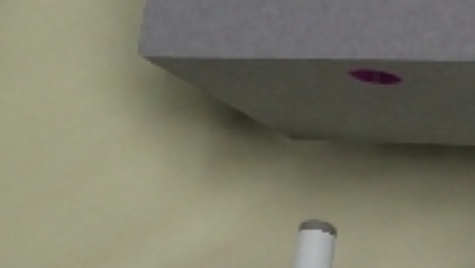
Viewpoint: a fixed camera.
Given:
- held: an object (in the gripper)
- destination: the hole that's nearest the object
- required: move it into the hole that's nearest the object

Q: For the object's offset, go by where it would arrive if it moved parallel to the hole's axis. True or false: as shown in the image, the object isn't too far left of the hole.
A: False
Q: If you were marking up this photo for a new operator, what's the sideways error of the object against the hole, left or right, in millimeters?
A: Left, 4 mm
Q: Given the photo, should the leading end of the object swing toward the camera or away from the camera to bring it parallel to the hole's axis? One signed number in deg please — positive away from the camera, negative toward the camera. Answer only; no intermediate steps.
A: -11
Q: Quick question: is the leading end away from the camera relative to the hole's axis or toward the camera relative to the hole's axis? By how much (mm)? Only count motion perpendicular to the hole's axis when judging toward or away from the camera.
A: 0 mm
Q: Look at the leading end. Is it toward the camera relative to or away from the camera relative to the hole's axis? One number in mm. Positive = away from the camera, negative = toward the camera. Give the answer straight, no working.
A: 0
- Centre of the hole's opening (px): (375, 76)
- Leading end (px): (318, 226)
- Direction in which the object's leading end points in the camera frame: [0.17, -0.86, 0.47]
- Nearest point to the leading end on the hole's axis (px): (355, 231)
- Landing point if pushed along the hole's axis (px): (338, 72)
